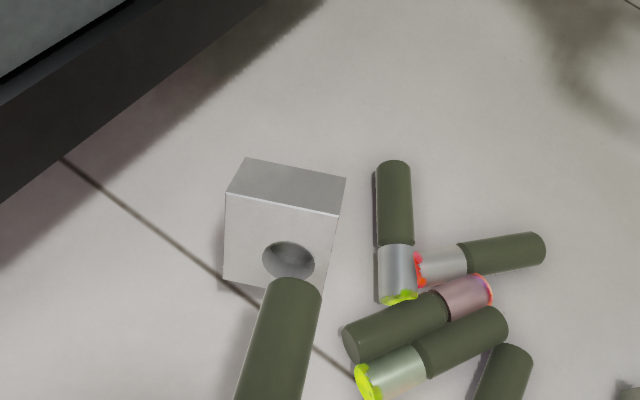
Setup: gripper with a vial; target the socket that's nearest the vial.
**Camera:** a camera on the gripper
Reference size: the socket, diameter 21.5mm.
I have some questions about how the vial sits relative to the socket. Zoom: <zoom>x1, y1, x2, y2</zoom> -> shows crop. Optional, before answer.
<zoom>200, 130, 460, 390</zoom>
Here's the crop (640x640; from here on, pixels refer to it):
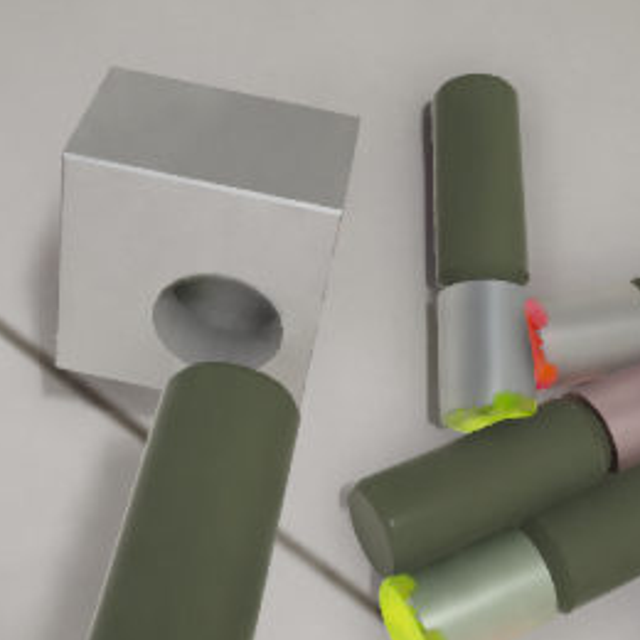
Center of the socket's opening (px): [217, 325]
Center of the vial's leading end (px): [234, 394]
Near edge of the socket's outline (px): [230, 276]
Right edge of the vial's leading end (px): [300, 412]
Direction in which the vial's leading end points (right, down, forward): [0.19, -0.76, 0.63]
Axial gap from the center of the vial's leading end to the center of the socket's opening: 2.3 cm
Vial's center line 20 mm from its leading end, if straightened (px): [204, 507]
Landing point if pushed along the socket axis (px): [262, 290]
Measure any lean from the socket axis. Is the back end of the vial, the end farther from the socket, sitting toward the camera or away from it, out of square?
Away from it
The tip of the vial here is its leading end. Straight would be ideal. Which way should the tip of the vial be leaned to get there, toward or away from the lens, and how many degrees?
Away from the lens, 16°
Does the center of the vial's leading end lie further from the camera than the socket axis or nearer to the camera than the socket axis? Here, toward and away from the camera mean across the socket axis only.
Nearer
